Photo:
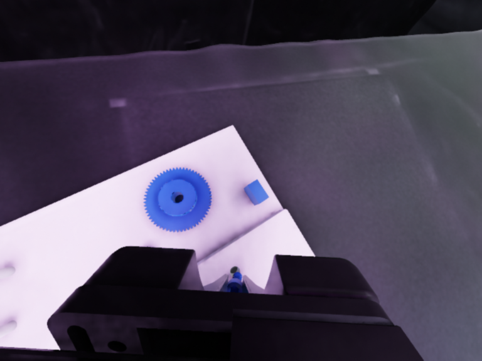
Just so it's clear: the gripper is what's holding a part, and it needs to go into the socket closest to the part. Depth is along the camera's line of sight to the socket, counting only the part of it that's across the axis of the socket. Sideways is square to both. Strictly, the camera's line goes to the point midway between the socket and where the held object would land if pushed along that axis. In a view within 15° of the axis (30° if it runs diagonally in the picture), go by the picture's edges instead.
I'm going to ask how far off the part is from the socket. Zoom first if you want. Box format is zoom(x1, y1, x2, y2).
zoom(190, 240, 290, 340)
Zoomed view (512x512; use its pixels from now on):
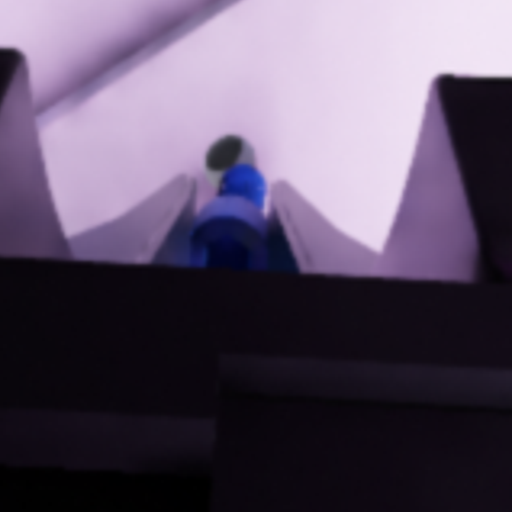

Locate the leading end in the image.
[243, 188]

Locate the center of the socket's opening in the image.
[230, 163]

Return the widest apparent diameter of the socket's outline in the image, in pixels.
56

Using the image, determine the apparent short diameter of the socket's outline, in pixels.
50

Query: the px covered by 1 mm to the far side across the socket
5.8

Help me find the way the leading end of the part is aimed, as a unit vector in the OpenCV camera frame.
[0.08, 0.14, 0.99]

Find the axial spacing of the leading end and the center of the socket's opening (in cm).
0.29

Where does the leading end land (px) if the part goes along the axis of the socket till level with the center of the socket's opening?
[240, 183]

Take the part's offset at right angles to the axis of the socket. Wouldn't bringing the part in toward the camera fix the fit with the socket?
Yes

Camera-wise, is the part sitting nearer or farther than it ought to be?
farther

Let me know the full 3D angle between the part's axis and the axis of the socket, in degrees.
16
